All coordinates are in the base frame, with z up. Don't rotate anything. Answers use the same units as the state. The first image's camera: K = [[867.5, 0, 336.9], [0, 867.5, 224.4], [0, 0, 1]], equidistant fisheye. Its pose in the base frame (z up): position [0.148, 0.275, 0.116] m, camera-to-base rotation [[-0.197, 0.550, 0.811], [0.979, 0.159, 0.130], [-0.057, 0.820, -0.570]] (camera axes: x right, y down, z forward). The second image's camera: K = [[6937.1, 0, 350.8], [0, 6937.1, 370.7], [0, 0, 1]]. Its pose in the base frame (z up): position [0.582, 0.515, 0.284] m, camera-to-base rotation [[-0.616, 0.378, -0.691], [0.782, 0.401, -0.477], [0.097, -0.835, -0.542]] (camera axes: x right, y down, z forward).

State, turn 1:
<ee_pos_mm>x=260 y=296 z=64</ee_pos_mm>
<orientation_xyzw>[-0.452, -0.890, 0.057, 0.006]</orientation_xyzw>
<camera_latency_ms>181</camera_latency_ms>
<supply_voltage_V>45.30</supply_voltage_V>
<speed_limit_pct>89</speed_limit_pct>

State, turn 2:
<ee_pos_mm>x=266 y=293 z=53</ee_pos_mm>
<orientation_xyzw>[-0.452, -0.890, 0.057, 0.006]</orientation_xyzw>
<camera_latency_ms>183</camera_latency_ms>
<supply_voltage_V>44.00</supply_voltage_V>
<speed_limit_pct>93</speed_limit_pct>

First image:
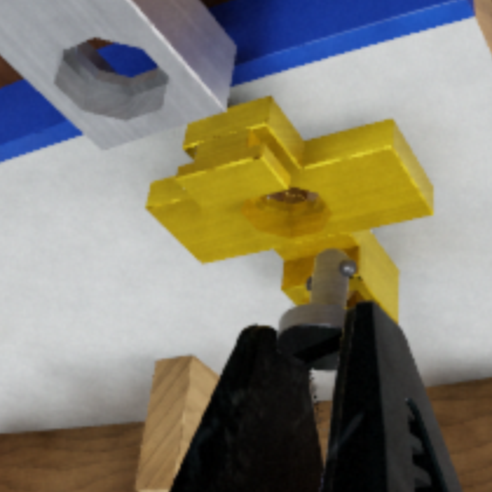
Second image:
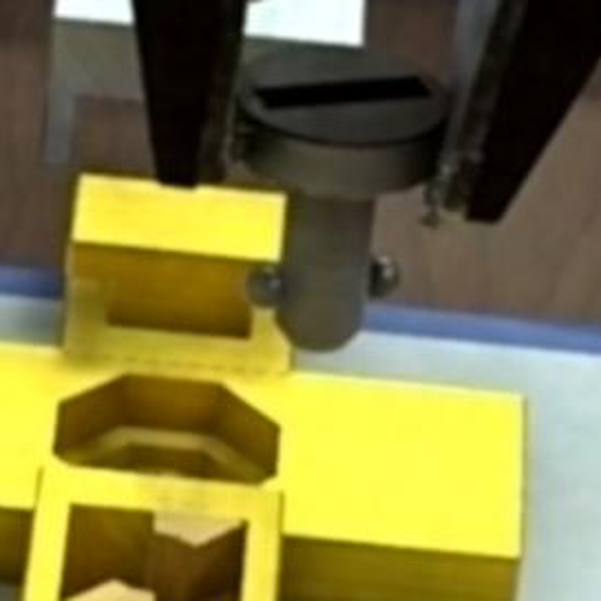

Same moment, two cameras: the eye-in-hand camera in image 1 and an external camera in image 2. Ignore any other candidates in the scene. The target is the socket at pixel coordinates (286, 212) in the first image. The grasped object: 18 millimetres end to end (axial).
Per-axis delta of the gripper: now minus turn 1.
x=6 y=-3 z=-11
